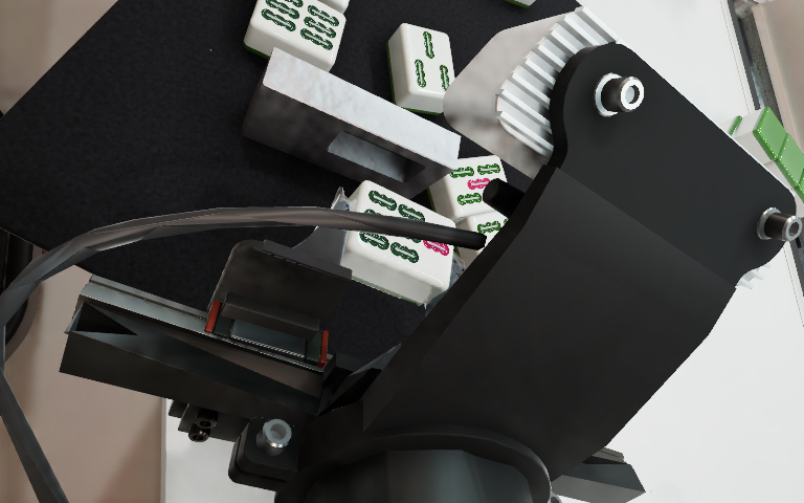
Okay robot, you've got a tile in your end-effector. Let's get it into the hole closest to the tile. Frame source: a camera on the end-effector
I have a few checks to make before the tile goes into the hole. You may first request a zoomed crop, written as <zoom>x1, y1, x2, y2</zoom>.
<zoom>200, 0, 580, 380</zoom>
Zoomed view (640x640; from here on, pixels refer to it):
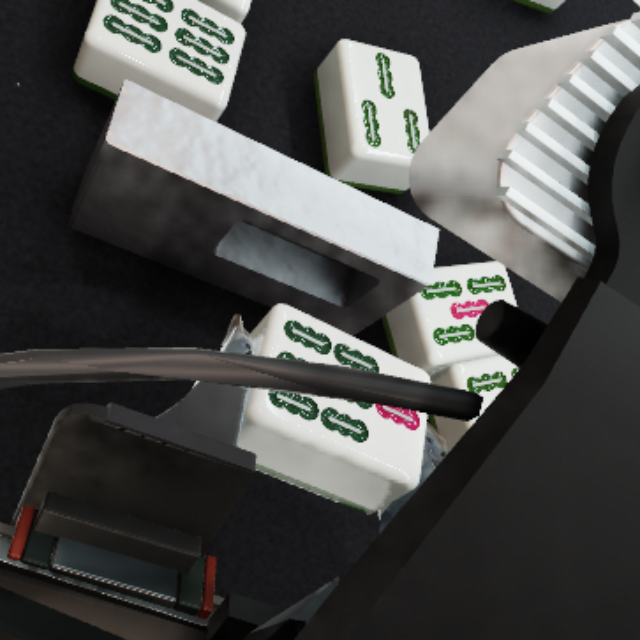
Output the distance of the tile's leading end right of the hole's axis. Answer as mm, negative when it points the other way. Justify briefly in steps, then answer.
Leading end at (337, 356), hole at (296, 266)
Gap along the axis ≈ 37.0 mm
Pushed straight in, it lands at (361, 230)
Its miss has a component of 56.0 px right
Scale that way ≈ 3.61 px/mm
Offset = 56.0 / 3.61 = 15.5 mm
So: 15.5
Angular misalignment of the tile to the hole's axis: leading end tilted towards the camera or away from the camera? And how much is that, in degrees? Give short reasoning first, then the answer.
If it were straight, the tile would be seen about 66° from end-on
It's seen about 54° from end-on
Its rear end leans 66 - 54 = 12° towards the camera, so its leading end points away from the camera
So: 12° away
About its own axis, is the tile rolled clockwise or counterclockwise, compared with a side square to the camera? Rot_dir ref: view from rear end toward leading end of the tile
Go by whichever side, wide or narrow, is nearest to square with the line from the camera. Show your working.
Across its leading end, its midline runs from (259, 319) to (410, 390)
Square to the camera, that would run from (251, 339) to (423, 373)
So it's rolled about 23° clockwise
So: Clockwise
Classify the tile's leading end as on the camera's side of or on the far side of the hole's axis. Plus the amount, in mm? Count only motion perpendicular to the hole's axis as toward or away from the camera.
25.7 mm to the camera's side
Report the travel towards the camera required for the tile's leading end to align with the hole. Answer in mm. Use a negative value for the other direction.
-25.7
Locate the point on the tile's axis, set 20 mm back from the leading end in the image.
(324, 423)
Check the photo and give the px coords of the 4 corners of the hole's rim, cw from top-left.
(239, 218), (383, 280), (345, 308), (210, 252)
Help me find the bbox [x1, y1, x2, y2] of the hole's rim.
[210, 218, 383, 308]
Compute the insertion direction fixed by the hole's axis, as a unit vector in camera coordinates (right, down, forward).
[0.17, -0.92, 0.34]
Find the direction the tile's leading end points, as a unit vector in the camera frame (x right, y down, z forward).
[0.15, -0.84, 0.52]
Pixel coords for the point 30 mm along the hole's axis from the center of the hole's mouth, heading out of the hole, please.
(276, 359)
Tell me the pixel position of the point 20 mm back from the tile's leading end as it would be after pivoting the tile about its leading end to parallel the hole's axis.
(323, 431)
